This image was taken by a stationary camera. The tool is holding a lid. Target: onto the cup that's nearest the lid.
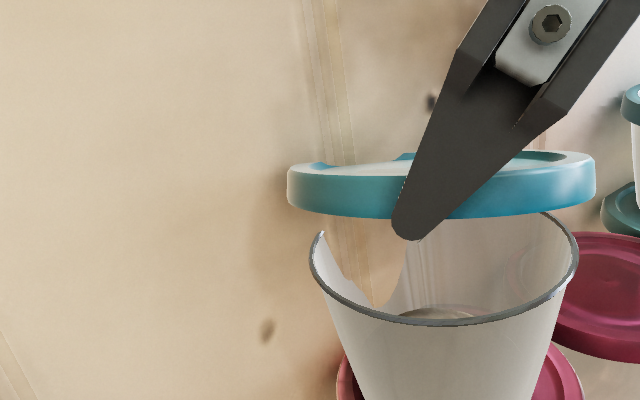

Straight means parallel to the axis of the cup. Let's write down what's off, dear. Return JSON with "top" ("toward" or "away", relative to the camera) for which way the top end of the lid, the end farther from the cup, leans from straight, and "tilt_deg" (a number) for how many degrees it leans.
{"top": "away", "tilt_deg": 16}
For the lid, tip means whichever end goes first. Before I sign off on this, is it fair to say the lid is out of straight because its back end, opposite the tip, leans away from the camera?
Yes
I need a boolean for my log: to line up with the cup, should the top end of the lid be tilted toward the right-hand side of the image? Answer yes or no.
no
